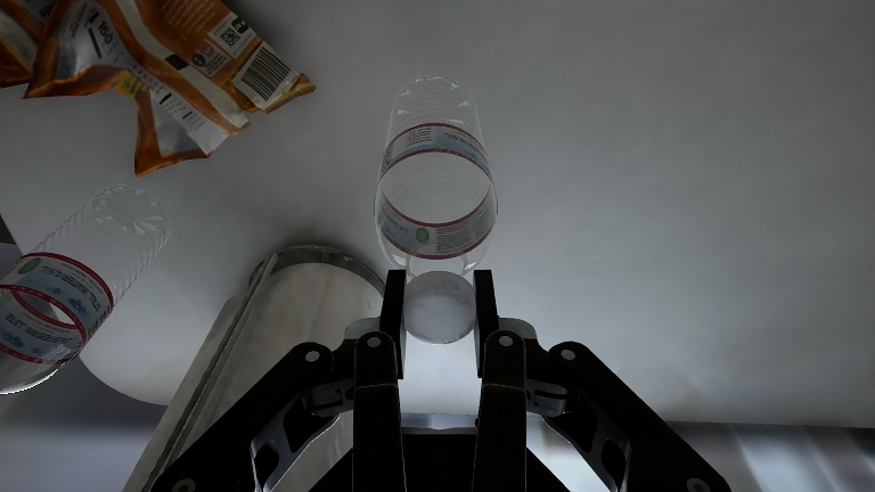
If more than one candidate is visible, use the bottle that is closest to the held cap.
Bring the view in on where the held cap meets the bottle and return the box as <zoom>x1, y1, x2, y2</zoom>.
<zoom>370, 190, 520, 340</zoom>
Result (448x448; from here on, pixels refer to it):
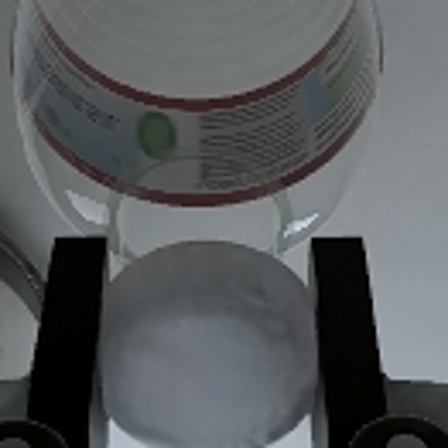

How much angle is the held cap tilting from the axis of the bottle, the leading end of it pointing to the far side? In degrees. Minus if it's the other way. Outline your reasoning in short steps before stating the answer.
Leading end at (207, 325)
10 mm back along its center line: (206, 378)
If it were straight, that would be at (206, 378)
The difference has a component of 0.3 px to the near side
At about 6.02 px/mm, that's 0.3 / 6.02 = 0.0 mm
Its tail end leans asin(0.0 / 10) = 0° that way
Answer: 0

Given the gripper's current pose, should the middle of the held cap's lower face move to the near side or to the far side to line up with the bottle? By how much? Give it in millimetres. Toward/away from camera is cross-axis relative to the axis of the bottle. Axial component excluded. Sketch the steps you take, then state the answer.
Leading end at (207, 325), bottle at (197, 268)
Gap along the axis ≈ 20.2 mm
Pushed straight on, it lands at (208, 229)
Its miss has a component of 38.4 px to the near side
Scale that way ≈ 5.61 px/mm
Offset = 38.4 / 5.61 = 6.8 mm
Answer: 6.8 mm to the far side

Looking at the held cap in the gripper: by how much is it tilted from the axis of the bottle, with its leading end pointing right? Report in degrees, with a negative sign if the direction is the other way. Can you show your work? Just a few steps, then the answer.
Leading end at (207, 325)
10 mm back along its center line: (206, 378)
If it were straight, that would be at (206, 378)
The difference has a component of 0.1 px right
At about 8.2 px/mm, that's 0.1 / 8.2 = 0.0 mm
Its tail end leans asin(0.0 / 10) = 0° that way
Answer: 0
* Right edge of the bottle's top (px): (277, 269)
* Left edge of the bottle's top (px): (117, 266)
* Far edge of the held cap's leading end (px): (205, 406)
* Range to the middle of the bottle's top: 21.3 cm
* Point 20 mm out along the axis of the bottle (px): (194, 363)
